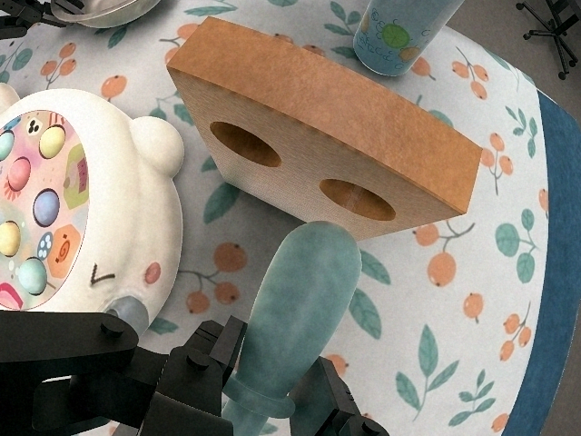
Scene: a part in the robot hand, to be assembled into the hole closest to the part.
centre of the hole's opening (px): (356, 201)
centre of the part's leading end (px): (335, 226)
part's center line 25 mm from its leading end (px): (308, 287)
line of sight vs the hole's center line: 72°
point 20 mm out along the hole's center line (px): (335, 248)
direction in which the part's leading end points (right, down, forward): [0.43, -0.83, 0.35]
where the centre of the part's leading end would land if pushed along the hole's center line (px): (348, 197)
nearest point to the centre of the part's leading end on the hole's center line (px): (343, 230)
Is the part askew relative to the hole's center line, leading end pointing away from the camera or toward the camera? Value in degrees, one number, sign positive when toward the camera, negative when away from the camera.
-11
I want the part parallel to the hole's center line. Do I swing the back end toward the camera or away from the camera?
away
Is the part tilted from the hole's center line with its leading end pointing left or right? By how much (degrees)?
2° left
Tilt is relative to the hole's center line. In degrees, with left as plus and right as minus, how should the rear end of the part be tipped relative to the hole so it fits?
+2°
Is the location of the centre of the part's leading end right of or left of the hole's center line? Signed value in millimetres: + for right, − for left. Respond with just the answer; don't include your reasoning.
-3
